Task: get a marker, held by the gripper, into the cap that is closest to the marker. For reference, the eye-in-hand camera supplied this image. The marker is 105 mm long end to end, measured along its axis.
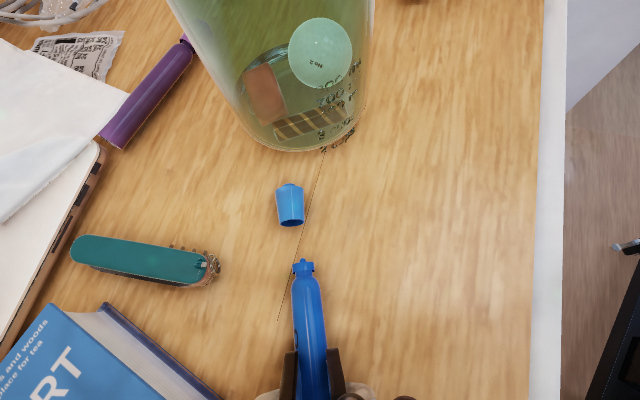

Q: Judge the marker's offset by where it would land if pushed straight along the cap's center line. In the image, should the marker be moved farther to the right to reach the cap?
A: No
